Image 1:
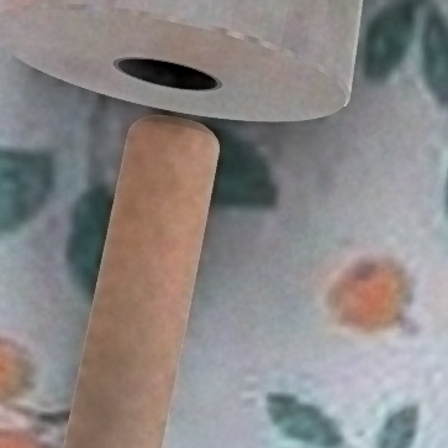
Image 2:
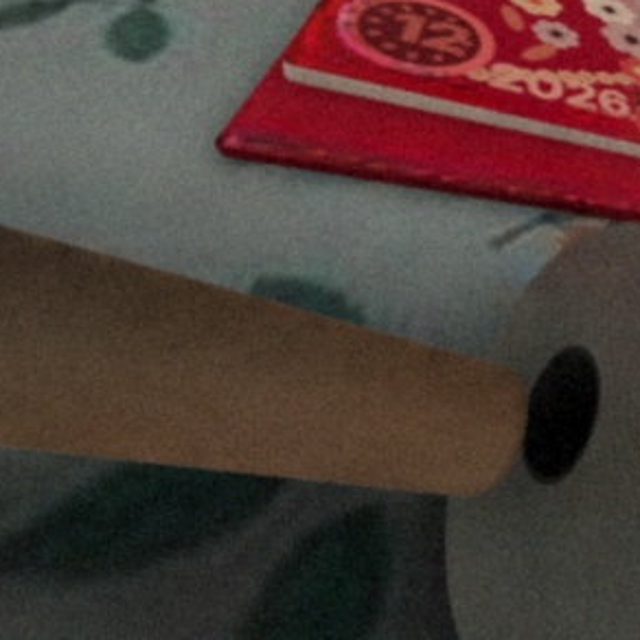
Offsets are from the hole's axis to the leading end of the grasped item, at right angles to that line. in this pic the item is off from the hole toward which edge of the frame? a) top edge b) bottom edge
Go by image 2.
b
